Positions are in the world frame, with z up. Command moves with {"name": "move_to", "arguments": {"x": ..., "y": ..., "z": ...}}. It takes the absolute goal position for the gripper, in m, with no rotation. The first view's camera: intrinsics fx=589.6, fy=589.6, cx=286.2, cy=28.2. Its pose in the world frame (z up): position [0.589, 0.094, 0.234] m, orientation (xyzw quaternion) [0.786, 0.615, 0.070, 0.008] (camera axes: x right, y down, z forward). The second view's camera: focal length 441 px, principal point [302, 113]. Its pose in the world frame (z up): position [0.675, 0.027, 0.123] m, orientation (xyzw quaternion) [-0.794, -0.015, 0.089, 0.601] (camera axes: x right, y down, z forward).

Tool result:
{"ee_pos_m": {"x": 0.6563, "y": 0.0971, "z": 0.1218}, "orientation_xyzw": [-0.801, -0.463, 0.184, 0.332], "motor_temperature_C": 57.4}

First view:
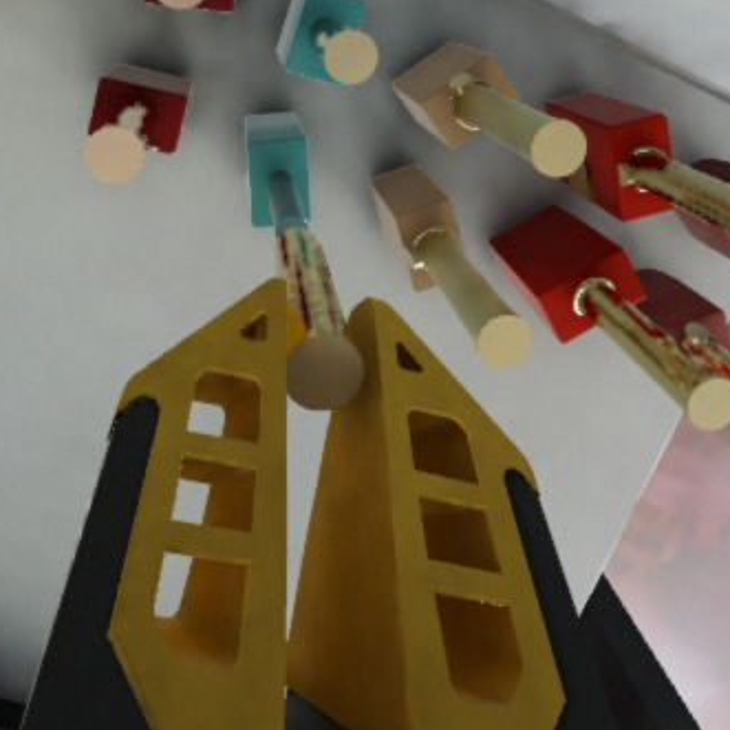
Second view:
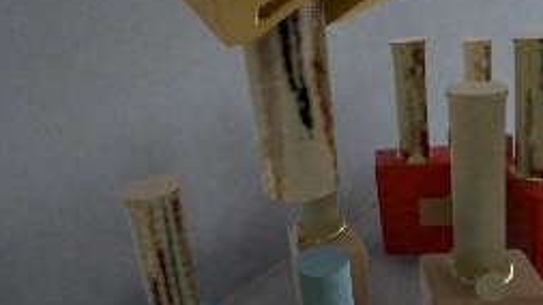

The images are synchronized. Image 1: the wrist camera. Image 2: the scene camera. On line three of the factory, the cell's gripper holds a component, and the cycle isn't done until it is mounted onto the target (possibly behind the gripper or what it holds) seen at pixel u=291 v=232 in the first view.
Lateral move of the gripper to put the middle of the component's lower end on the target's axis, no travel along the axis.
{"name": "move_to", "arguments": {"x": 0.6581, "y": 0.0970, "z": 0.1218}}
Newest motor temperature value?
57.4 C
